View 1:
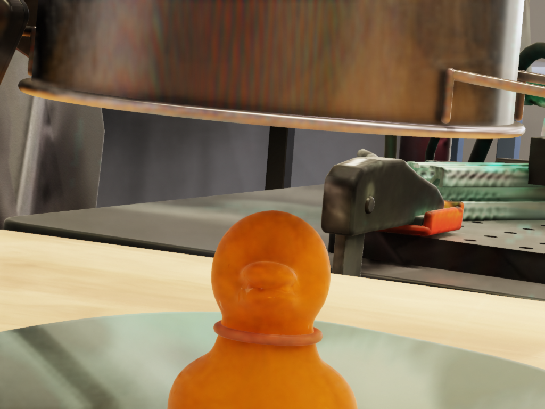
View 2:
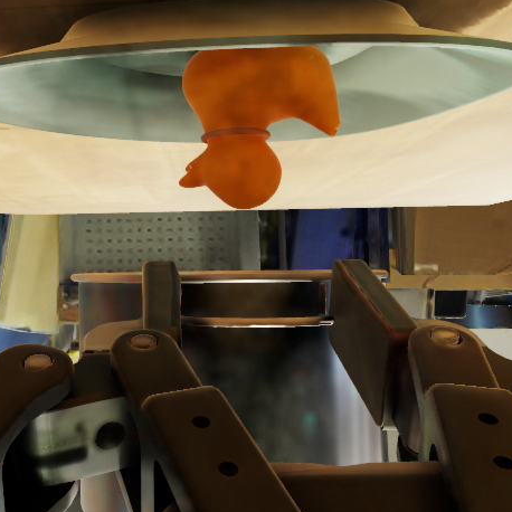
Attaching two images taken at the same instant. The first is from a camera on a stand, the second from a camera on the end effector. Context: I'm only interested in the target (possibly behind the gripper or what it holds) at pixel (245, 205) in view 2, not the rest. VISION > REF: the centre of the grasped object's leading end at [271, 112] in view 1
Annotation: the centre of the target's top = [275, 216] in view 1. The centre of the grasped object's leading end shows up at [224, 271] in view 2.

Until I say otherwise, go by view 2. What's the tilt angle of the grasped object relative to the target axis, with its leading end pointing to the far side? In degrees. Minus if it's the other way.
0
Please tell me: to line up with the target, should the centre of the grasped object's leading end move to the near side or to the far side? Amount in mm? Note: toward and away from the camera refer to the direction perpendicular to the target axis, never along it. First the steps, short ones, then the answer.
View 2: leading end at [224, 271], target at [245, 205]
View 1: leading end at [271, 112], target at [275, 216]
Let g be the gap along the axis, d the offset away from view 2's camera, and s the offset to the right in view 2
s ≈ -7.0 mm
In view 2 it looks 20.4 mm out along the axis: 1.0 g + 0.09 d = 20.4
In view 1 it looks -2.3 mm across the axis (right is positive): 0.94 d + 0.34 s = -2.3
Solving: g = 20.4 mm, d = 0.1 mm
So: Near side, 0.1 mm
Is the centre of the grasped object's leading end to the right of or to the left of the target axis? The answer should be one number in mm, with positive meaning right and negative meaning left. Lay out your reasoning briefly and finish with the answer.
Leading end at [224, 271], target at [245, 205]
Gap along the axis ≈ 20.5 mm
Pushed straight on, it lands at [222, 205]
Its miss has a component of 22.4 px left
Scale that way ≈ 3.21 px/mm
Offset = 22.4 / 3.21 = 7.0 mm
So: -7.0
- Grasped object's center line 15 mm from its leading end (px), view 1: [277, 34]
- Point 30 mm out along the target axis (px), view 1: [287, 62]
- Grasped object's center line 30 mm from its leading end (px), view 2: [227, 370]
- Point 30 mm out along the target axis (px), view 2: [248, 302]
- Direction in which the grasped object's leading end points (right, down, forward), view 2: [-0.01, -0.99, 0.13]
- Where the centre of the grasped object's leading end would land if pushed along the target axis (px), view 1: [262, 219]
